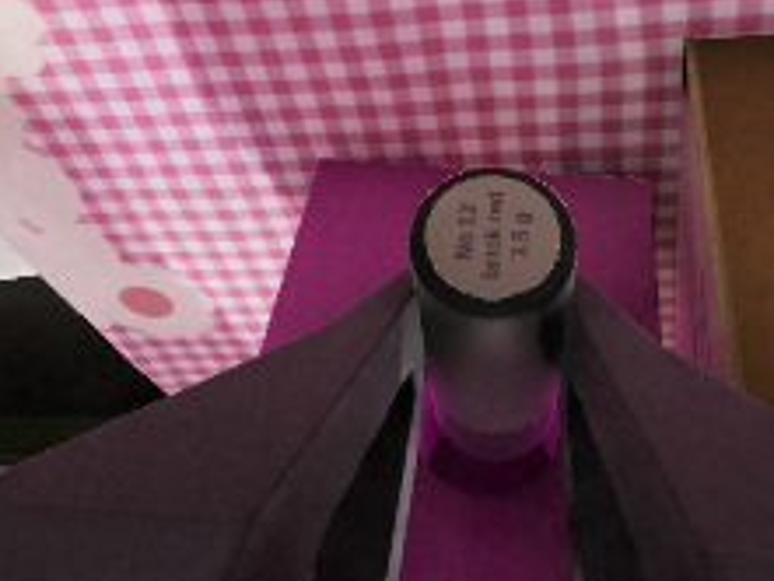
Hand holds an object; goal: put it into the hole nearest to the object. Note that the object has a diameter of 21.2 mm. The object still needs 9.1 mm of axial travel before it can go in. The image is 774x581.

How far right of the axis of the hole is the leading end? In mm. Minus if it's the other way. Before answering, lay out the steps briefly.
Leading end at (494, 393), hole at (486, 417)
Gap along the axis ≈ 9.1 mm
Pushed straight in, it lands at (495, 417)
Its miss has a component of 9.0 px right
Scale that way ≈ 5.66 px/mm
Offset = 9.0 / 5.66 = 1.6 mm
Final answer: 1.6

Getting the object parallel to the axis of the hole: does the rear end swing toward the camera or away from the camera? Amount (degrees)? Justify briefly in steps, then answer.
Leading end at (494, 393)
50 mm back along its center line: (492, 247)
If it were straight, that would be at (486, 211)
The difference has a component of 34.4 px toward the camera
At about 6.46 px/mm, that's 34.4 / 6.46 = 5.3 mm
Its rear end leans asin(5.3 / 50) = 6° that way, so its leading end points away from the camera
Final answer: away, 6°
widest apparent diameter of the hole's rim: 149 px
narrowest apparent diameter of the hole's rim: 146 px
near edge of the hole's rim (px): (490, 496)
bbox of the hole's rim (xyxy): [413, 347, 560, 496]
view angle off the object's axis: 20°
